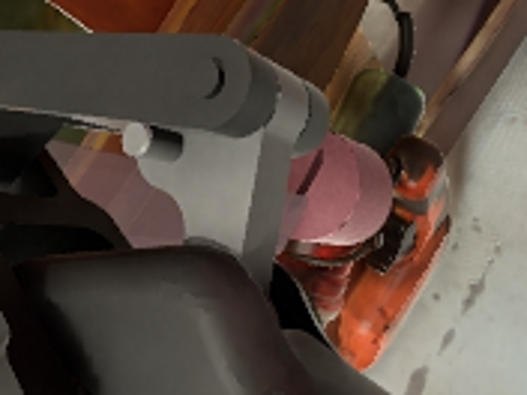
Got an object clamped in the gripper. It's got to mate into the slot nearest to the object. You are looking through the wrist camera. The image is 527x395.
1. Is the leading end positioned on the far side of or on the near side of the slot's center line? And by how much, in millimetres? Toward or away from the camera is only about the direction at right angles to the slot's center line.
Far side, 2.6 mm
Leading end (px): (294, 226)
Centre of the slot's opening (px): (307, 182)
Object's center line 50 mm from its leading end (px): (241, 220)
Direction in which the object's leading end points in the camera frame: [0.54, 0.23, 0.81]
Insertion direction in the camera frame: [0.54, 0.23, 0.81]
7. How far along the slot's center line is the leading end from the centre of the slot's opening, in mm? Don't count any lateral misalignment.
Unclear from this far: probably 0 to 23 mm. A closer look would help.
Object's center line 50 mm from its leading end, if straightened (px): (240, 220)
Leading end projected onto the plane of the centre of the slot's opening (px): (294, 226)
